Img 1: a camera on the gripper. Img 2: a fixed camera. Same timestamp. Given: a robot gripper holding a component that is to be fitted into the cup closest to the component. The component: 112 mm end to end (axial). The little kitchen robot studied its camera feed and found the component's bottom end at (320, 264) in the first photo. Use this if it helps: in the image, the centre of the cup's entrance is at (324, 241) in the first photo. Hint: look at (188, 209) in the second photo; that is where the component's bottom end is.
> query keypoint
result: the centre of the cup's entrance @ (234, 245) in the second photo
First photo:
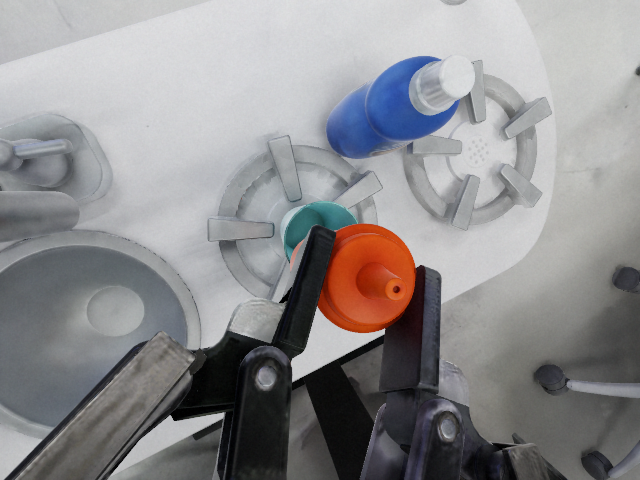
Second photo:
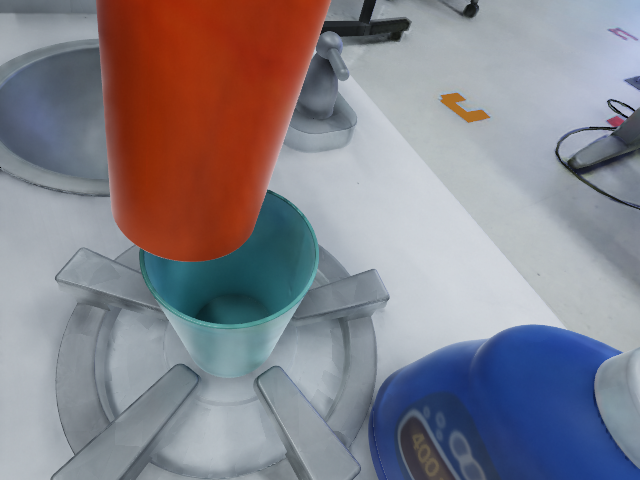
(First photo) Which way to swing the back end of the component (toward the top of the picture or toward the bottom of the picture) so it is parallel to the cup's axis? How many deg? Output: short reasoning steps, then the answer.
Leading end at (320, 264)
50 mm back along its center line: (340, 270)
If it were straight, that would be at (347, 289)
The difference has a component of 18.5 px toward the top of the picture
At about 2.28 px/mm, that's 18.5 / 2.28 = 8.1 mm
Its back end leans asin(8.1 / 50) = 9° that way, so its leading end points toward the bottom of the picture
So: 9° down
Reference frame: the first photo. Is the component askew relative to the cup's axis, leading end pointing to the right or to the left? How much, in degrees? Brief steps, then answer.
Leading end at (320, 264)
50 mm back along its center line: (340, 270)
If it were straight, that would be at (347, 289)
The difference has a component of 7.0 px to the left
At about 2.25 px/mm, that's 7.0 / 2.25 = 3.1 mm
Its back end leans asin(3.1 / 50) = 4° that way, so its leading end points to the right
So: 4° right
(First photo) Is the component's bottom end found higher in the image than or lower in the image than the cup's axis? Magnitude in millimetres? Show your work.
Leading end at (320, 264), cup at (324, 241)
Gap along the axis ≈ 9.0 mm
Pushed straight in, it lands at (316, 261)
Its miss has a component of 19.8 px toward the bottom of the picture
Scale that way ≈ 1.64 px/mm
Offset = 19.8 / 1.64 = 12.1 mm
So: 12.1 mm lower
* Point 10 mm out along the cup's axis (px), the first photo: (328, 244)
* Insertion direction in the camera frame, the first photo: [-0.23, -0.14, 0.96]
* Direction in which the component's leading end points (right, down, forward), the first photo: [-0.17, 0.02, 0.99]
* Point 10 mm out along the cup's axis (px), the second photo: (235, 223)
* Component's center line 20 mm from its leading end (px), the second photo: (197, 148)
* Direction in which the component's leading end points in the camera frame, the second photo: [-0.35, 0.61, 0.71]
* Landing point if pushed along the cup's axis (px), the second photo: (191, 229)
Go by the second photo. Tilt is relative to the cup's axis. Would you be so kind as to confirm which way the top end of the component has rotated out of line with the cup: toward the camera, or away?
Away
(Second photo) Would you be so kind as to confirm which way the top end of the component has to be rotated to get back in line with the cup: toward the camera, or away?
Toward
